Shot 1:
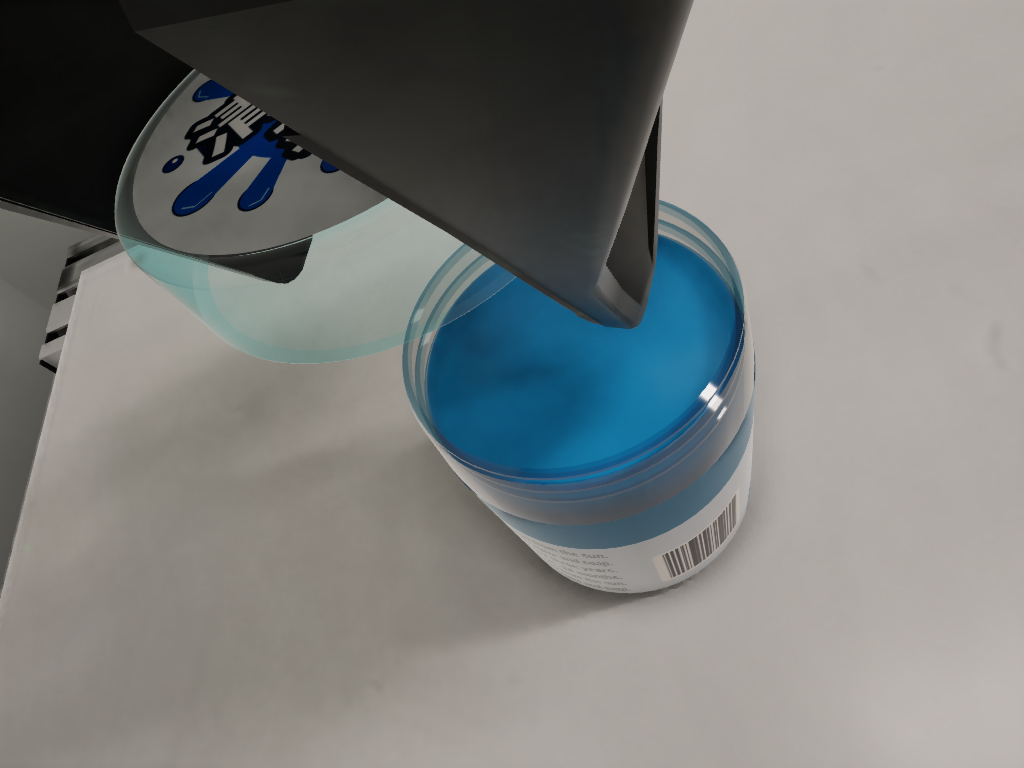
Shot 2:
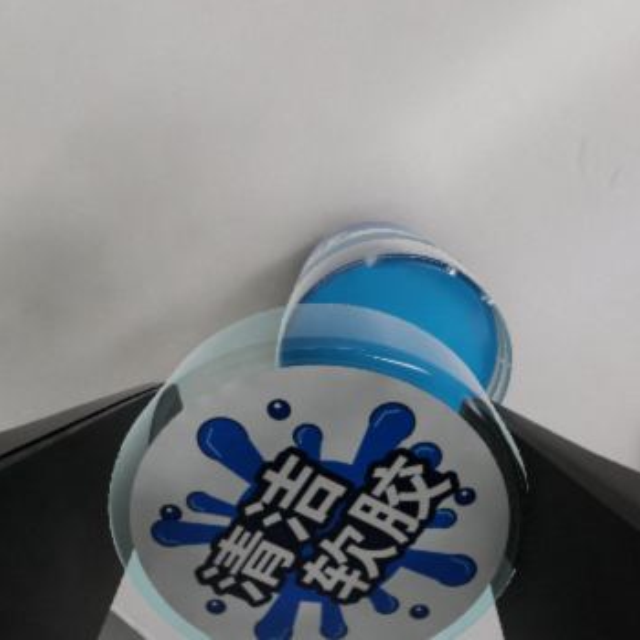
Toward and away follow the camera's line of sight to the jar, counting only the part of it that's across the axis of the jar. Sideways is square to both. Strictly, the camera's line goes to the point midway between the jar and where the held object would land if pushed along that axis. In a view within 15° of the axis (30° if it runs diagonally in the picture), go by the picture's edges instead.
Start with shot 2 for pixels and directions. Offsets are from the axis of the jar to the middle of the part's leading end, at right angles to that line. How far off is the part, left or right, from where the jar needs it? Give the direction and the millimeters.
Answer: 17.7 mm left
